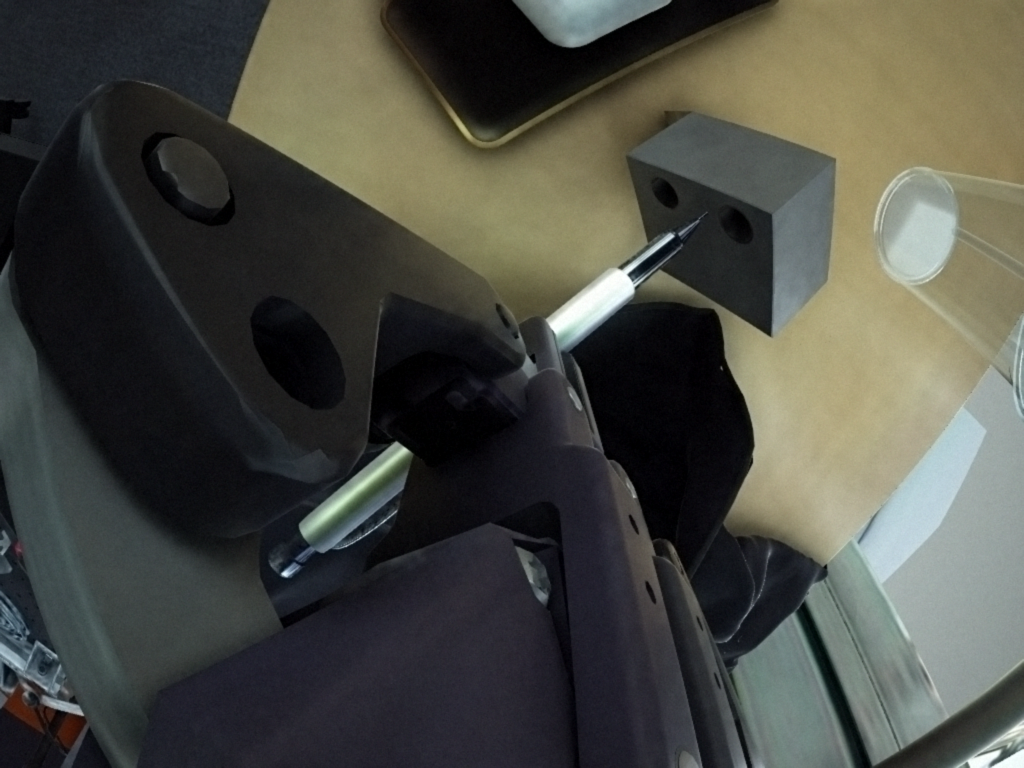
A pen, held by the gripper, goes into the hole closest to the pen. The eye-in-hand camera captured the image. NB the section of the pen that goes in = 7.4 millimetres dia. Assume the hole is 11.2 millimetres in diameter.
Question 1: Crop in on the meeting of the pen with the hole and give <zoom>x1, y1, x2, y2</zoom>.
<zoom>600, 110, 780, 290</zoom>
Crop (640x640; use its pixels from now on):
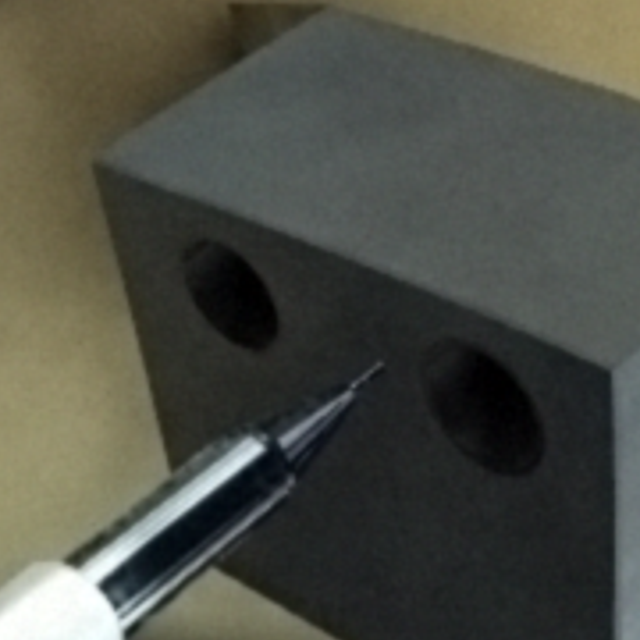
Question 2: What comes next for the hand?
Shift the pen 7.4 mm toward the bottom of the picture and 4.2 mm nearer to the camera. Then push it straight in.
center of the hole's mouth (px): [481, 407]
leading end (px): [379, 367]
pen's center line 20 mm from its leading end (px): [215, 502]
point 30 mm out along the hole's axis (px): [224, 622]
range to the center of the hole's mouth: 14.8 cm
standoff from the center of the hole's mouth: 2.4 mm
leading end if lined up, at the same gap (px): [463, 422]
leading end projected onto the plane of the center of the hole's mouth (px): [398, 353]
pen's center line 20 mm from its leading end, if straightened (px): [211, 501]
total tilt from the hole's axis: 1.7°
